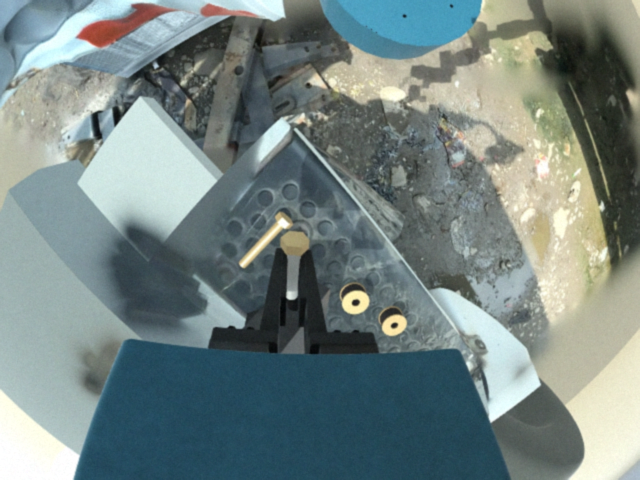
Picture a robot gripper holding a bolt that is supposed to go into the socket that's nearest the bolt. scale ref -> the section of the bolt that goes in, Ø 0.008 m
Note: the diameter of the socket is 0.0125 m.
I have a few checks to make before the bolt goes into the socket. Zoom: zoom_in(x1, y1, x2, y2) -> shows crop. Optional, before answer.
zoom_in(230, 250, 330, 350)
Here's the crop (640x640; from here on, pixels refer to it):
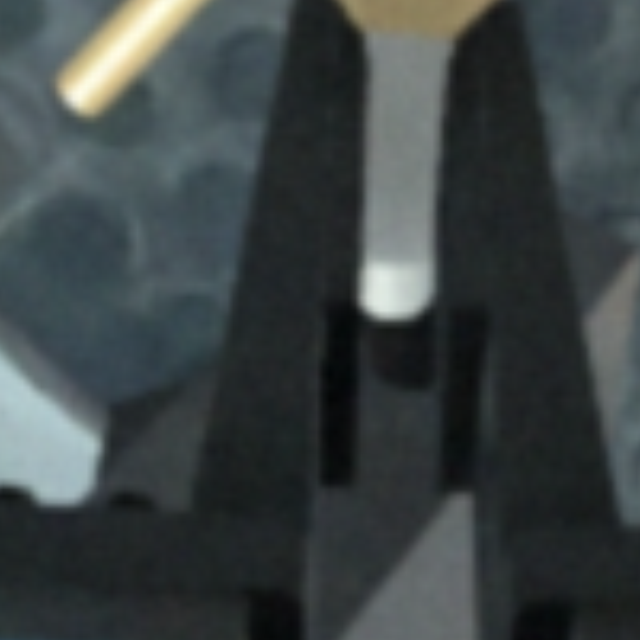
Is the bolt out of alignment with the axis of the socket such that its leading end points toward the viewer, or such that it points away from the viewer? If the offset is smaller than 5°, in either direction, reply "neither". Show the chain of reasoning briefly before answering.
Leading end at x=393, y=291
30 mm back along its center line: x=406, y=69
If it were straight, that would be at x=400, y=70
The difference has a component of 1.9 px away from the viewer
At about 7.33 px/mm, that's 1.9 / 7.33 = 0.3 mm
Its rear end leans asin(0.3 / 30) = 1° that way, so its leading end points toward the viewer
Answer: neither
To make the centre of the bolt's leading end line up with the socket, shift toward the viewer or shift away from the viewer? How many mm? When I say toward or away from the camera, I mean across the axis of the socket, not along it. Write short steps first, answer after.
Leading end at x=393, y=291, socket at x=416, y=347
Gap along the axis ≈ 20.4 mm
Pushed straight in, it lands at x=389, y=416
Its miss has a component of 70.0 px toward the viewer
Scale that way ≈ 6.98 px/mm
Offset = 70.0 / 6.98 = 10.0 mm
Answer: away, 10.0 mm
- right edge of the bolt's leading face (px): x=432, y=293
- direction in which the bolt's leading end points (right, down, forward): [-0.10, 0.79, 0.60]
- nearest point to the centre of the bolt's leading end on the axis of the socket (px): x=421, y=221
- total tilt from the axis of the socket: 1°
